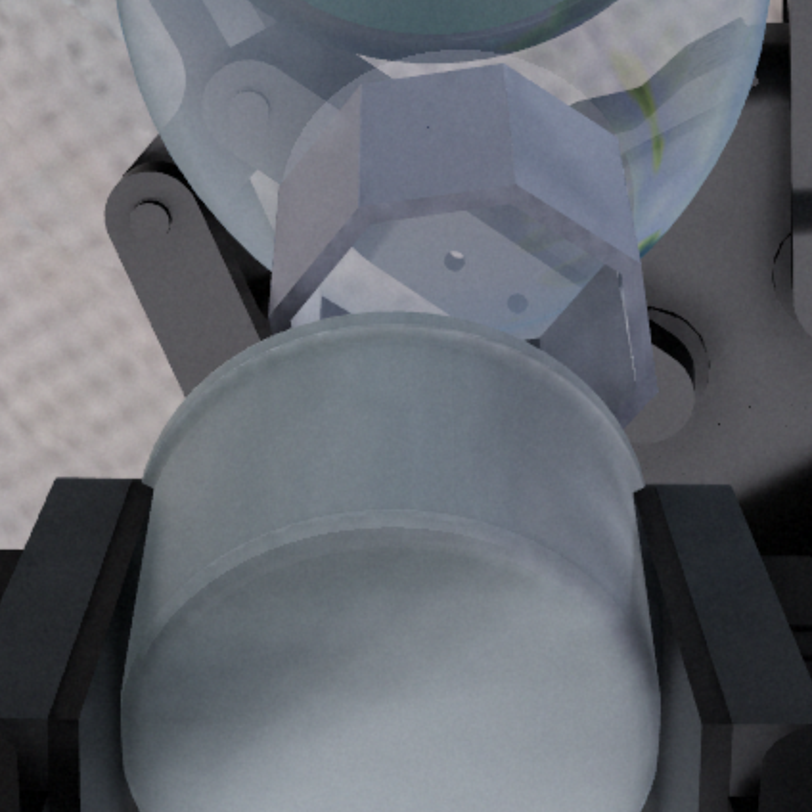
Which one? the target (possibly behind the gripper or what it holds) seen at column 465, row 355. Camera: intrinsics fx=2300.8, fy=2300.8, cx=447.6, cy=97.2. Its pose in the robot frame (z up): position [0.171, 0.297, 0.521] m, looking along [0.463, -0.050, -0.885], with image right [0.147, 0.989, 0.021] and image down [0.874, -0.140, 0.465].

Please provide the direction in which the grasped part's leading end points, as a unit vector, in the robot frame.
[0.04, 0.00, -1.00]
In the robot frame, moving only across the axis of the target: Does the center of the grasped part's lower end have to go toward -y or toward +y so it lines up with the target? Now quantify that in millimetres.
6.2 mm +y
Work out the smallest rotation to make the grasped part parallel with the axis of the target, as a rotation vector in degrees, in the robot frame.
[0, 2, 0]
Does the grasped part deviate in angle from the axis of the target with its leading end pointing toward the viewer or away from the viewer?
away
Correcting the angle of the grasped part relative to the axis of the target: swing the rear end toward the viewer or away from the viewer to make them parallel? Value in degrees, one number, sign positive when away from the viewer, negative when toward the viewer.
2
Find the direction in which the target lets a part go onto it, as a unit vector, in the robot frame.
[0.00, 0.00, -1.00]
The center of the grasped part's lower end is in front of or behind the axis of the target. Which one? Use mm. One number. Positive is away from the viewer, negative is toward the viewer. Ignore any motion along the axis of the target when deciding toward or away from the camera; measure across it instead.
8.6
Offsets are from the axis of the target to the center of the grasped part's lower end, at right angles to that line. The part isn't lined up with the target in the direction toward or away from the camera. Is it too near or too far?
Too far
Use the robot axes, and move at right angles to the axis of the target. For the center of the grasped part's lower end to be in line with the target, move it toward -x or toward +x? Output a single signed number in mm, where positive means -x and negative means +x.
7.9
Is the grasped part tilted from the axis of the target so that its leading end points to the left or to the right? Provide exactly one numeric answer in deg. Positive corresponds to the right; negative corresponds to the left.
0
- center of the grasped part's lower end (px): [393, 528]
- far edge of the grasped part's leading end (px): [399, 729]
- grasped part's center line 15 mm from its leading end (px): [391, 676]
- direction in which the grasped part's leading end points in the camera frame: [-0.01, -0.43, 0.90]
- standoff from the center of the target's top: 7.5 mm
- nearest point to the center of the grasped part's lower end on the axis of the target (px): [468, 421]
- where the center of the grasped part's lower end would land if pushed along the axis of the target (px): [393, 460]
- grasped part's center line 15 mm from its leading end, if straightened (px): [393, 684]
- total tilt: 2°
